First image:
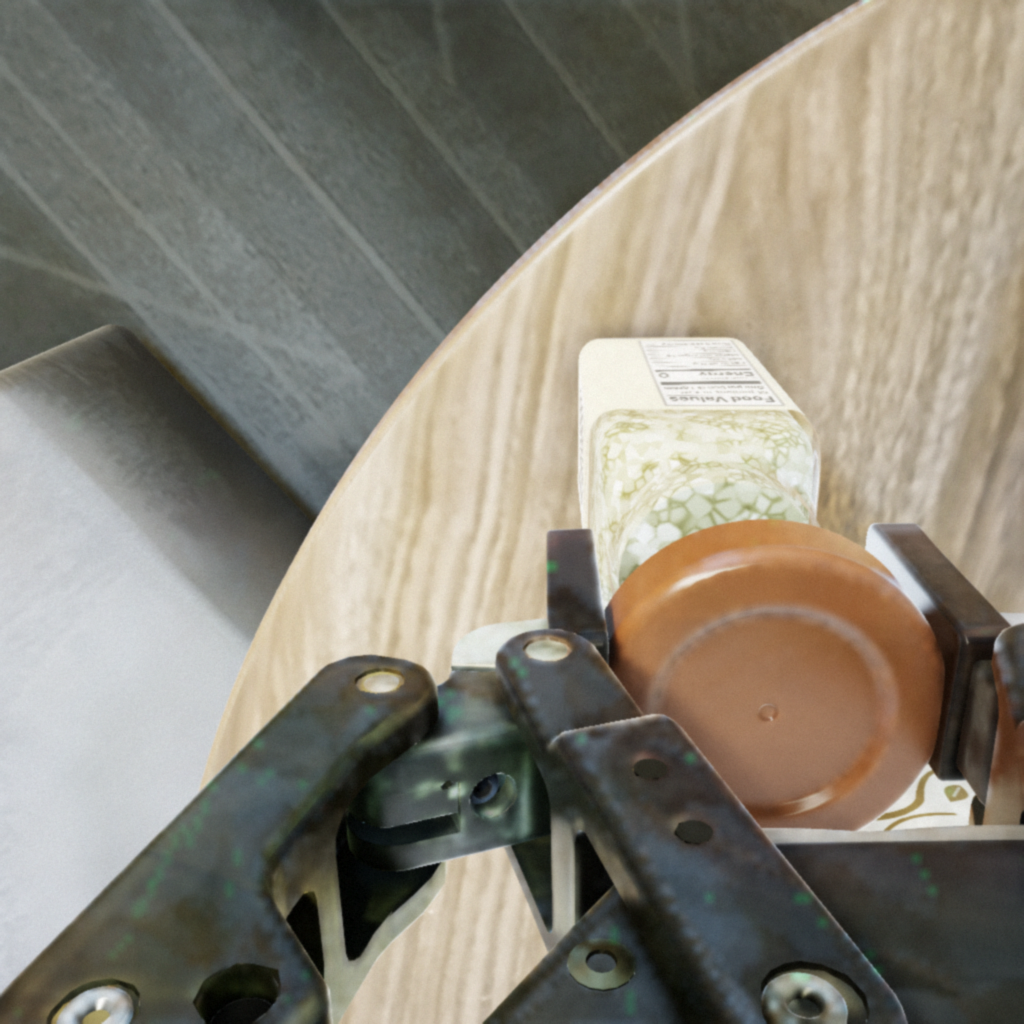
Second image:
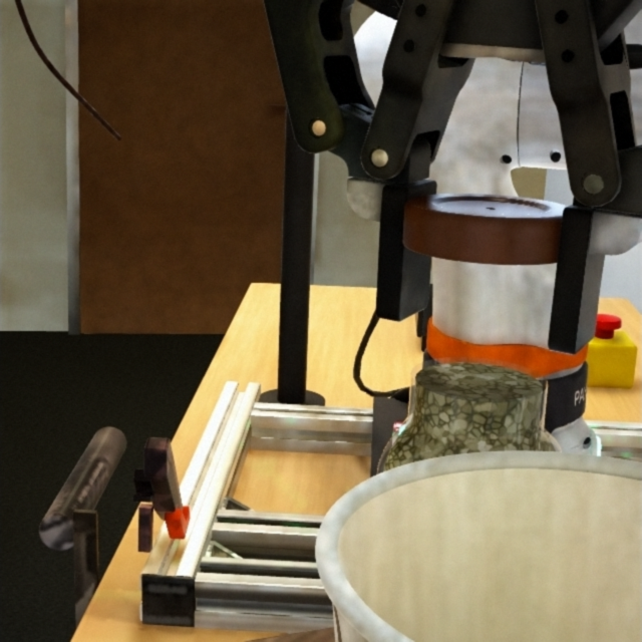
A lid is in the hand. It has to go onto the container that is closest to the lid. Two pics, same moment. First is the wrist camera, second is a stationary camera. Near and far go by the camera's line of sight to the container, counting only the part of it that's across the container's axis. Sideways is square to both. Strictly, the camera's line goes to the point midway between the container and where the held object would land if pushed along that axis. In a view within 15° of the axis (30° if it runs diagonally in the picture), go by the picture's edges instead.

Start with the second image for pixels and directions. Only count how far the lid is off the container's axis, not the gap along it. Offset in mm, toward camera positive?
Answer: -2.2 mm
